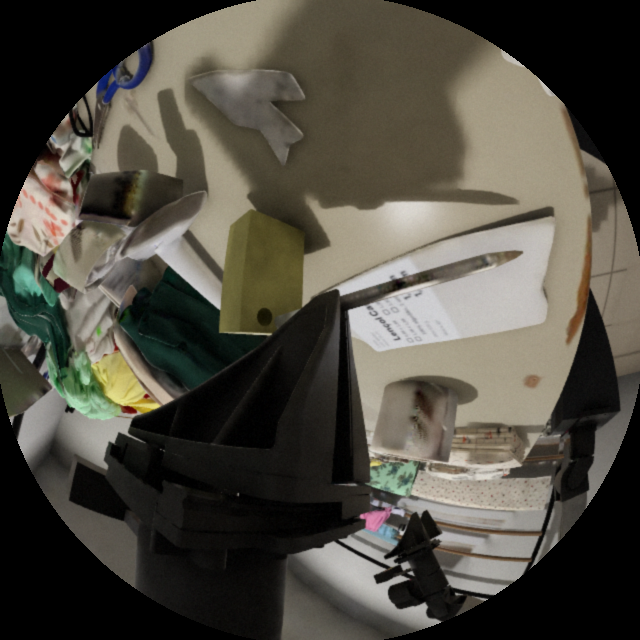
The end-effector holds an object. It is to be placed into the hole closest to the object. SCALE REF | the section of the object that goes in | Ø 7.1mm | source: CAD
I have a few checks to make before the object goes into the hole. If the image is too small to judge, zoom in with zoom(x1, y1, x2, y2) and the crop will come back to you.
zoom(220, 280, 320, 380)
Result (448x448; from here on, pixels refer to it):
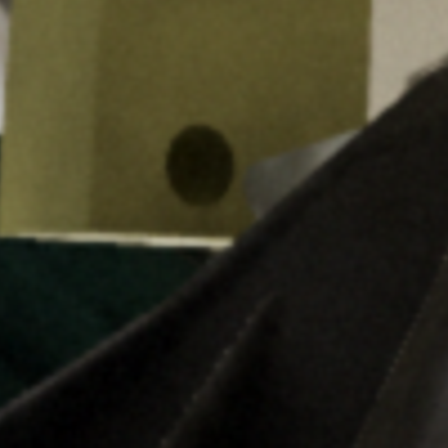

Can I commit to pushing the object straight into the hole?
No. Swing the object's back end 10° down in the image and 18° closer to the camera, pivoting on its leading end. Move the object 3.9 mm up in the image and 1.6 mm closer to the camera. Then guide it straight in.
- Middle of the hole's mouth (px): (200, 165)
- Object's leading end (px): (262, 192)
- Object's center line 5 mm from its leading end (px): (296, 181)
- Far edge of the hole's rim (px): (234, 162)
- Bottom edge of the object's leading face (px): (269, 222)
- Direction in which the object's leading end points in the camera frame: [-0.88, 0.25, 0.40]
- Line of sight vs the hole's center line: 34°
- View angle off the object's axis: 56°
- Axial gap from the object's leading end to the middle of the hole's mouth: 9.8 mm
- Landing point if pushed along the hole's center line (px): (214, 196)
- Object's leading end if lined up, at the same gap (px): (247, 160)
